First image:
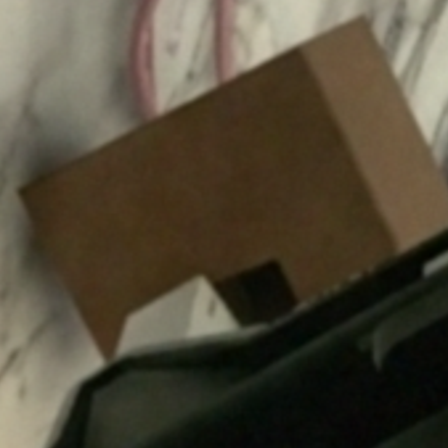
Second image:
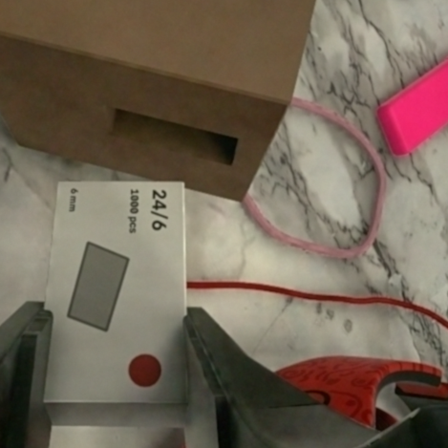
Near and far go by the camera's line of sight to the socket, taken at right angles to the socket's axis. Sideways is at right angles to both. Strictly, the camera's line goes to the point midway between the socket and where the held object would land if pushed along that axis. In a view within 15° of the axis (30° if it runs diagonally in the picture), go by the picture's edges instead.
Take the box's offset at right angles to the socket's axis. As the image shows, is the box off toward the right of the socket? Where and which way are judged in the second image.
No

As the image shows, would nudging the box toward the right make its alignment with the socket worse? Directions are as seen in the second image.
No

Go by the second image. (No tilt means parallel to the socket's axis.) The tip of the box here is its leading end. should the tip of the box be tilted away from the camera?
no

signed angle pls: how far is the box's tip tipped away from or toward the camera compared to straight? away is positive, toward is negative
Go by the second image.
+23°

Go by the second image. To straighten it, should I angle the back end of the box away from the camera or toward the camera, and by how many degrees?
Away from the camera, 23 degrees

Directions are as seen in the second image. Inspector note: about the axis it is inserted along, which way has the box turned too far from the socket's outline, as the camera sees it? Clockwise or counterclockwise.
counterclockwise

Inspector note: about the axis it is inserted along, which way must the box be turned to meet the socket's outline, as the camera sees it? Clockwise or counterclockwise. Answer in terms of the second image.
clockwise

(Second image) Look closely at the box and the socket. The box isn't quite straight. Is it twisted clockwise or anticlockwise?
anticlockwise

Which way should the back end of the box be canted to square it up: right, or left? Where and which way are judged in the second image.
It should be canted left.

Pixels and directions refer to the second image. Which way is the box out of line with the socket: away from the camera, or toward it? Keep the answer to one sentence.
It is out of line toward the camera.

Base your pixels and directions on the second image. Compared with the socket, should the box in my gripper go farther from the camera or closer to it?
It should go farther from the camera.

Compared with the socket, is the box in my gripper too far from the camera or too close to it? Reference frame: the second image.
It's too close to the camera.
